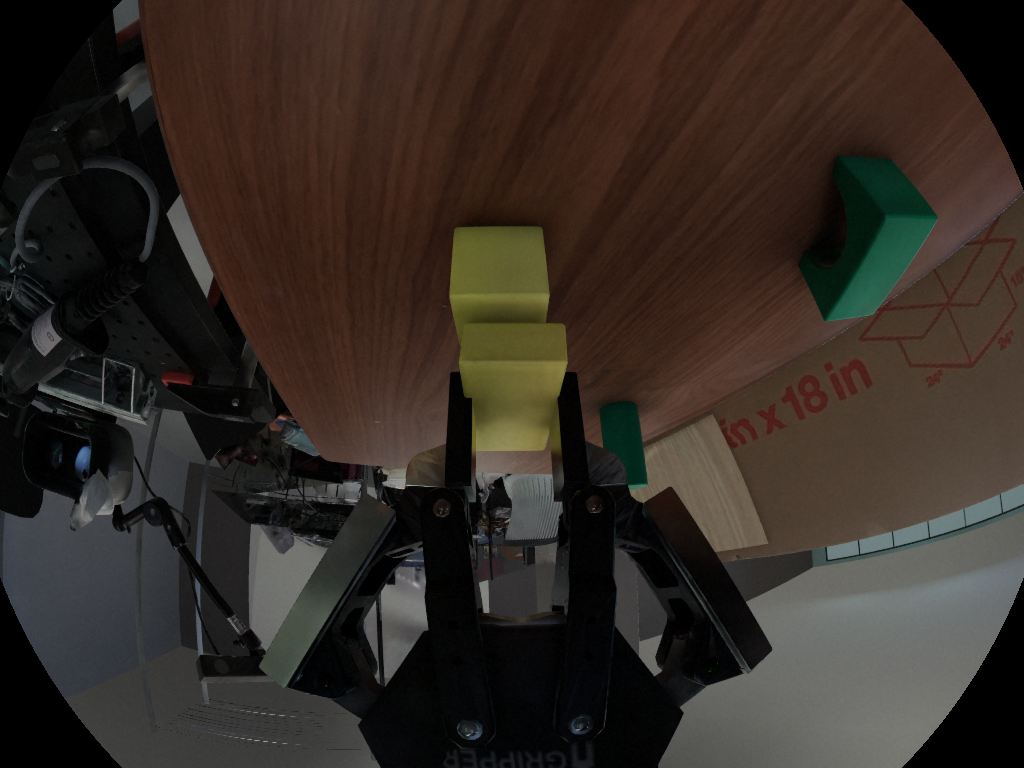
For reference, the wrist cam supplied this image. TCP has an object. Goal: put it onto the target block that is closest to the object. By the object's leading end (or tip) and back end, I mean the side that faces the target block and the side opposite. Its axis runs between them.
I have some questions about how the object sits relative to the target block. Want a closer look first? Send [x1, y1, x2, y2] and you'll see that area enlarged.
[380, 240, 560, 420]
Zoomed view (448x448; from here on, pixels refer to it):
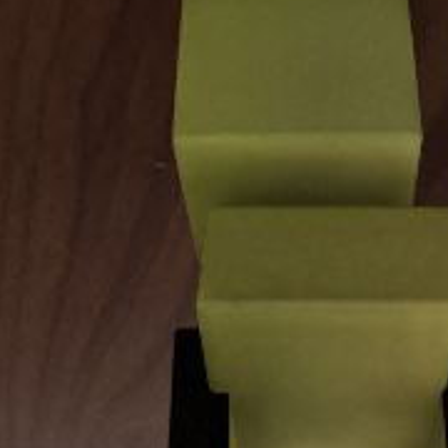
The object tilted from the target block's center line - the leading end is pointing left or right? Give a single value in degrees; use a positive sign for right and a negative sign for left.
1
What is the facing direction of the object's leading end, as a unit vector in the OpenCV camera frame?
[-0.02, -0.85, 0.53]
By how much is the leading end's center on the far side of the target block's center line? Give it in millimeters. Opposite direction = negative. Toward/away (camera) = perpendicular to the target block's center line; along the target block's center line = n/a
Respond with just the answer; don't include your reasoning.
20.6
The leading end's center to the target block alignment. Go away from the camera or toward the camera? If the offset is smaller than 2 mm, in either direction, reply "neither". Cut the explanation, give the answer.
toward
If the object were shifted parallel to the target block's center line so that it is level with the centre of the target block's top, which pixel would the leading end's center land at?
(326,289)
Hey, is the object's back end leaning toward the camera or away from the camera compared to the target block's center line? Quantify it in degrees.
toward, 8°
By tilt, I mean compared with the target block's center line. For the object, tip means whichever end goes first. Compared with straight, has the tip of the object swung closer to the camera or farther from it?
farther
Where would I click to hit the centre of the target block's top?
(300,211)
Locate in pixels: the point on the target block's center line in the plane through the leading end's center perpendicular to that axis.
(301,274)
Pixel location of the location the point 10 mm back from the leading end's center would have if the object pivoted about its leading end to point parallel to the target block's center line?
(330,413)
